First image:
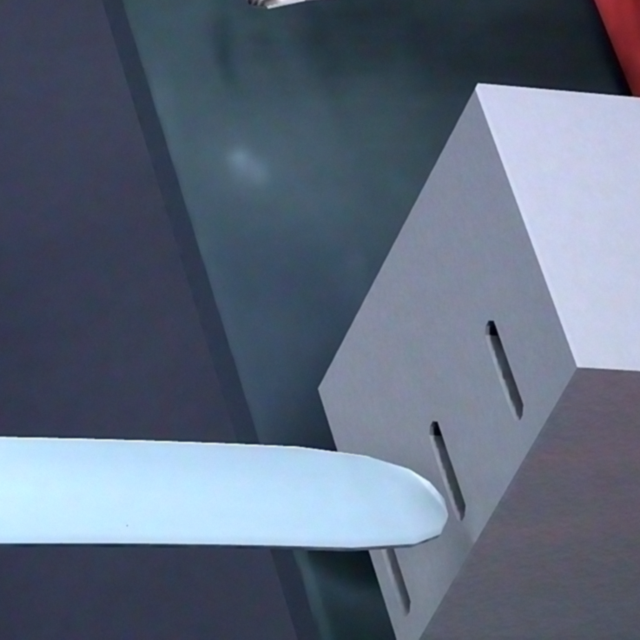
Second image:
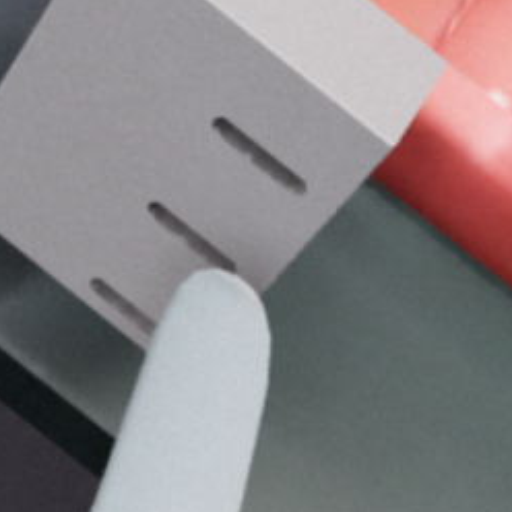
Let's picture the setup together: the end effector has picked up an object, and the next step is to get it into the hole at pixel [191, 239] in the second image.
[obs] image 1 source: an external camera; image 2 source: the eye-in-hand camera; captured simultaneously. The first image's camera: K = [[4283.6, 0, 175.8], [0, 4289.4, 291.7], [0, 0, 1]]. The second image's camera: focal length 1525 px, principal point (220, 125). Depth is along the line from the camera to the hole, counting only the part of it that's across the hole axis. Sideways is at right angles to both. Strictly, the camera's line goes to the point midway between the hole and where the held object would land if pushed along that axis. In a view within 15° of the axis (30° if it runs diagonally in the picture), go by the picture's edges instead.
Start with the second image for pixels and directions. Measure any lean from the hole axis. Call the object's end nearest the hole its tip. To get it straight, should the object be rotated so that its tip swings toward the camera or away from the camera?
Toward the camera
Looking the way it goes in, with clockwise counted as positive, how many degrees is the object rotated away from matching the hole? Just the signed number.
-2
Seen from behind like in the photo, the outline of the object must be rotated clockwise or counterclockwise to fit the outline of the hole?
clockwise
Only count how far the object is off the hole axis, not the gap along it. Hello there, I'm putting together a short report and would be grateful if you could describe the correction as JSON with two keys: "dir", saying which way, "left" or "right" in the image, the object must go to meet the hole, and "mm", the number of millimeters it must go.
{"dir": "left", "mm": 10.1}
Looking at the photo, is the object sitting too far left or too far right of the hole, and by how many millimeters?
Too far right, 10.1 mm
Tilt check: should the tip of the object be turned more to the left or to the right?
right
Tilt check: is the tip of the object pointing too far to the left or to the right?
left
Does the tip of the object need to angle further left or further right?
Further right
